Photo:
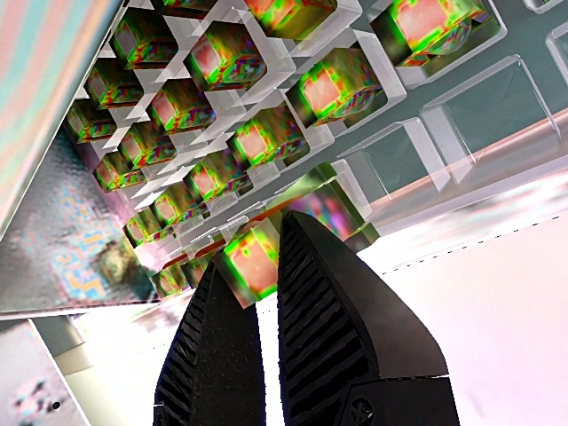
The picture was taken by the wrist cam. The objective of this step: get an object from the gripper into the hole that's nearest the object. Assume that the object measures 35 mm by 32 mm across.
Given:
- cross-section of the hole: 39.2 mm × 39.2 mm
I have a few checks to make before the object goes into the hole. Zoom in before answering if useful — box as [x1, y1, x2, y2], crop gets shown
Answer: [220, 30, 520, 330]
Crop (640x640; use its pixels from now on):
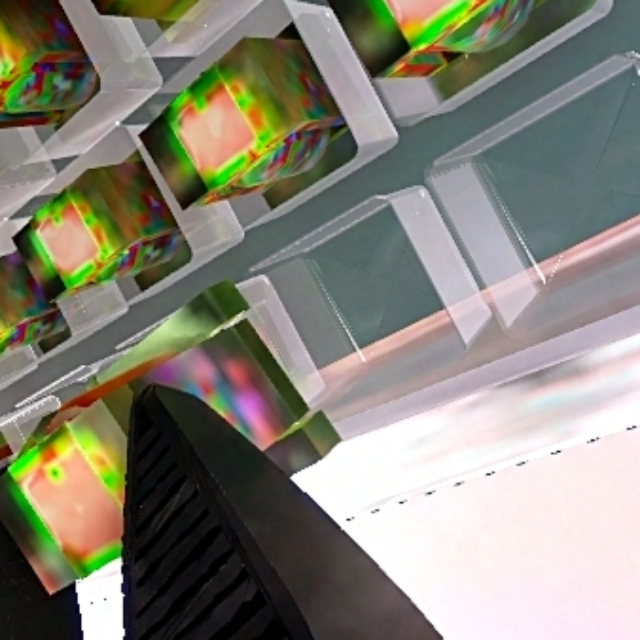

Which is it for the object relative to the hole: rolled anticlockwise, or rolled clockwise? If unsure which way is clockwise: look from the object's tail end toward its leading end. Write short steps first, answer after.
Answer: Across its leading end, its midline runs from (190, 326) to (280, 457)
Matched to the hole, that would run from (198, 321) to (272, 460)
So it's rolled about 7° anticlockwise
Final answer: anticlockwise

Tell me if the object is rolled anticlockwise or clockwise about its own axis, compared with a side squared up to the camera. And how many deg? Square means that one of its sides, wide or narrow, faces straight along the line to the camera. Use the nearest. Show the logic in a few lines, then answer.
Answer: Across its leading end, its midline runs from (190, 326) to (280, 457)
Square to the camera, that would run from (190, 327) to (281, 456)
So it's rolled about 1° clockwise
Final answer: 1 deg clockwise

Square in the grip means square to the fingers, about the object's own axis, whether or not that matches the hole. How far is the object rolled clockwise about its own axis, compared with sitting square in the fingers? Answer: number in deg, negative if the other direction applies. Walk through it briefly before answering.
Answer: Across its leading end, its midline runs from (190, 326) to (280, 457)
Square in the fingers, that would run from (196, 322) to (274, 460)
So it's rolled about 6° anticlockwise
Final answer: -6

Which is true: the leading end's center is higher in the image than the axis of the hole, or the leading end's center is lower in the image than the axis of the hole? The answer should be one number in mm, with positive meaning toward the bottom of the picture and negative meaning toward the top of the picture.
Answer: 6.8

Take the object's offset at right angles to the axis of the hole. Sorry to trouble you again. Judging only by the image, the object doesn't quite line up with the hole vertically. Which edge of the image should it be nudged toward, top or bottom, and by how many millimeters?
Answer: Top, 6.8 mm
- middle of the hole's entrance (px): (346, 313)
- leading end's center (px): (235, 391)
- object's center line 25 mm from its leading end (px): (169, 437)
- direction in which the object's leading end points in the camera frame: [0.55, -0.31, 0.77]
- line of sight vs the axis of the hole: 25 deg

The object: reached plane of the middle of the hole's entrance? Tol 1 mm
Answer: no
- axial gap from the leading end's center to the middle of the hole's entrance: 40.5 mm
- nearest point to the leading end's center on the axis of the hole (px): (268, 366)
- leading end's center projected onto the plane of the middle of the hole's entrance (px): (316, 336)
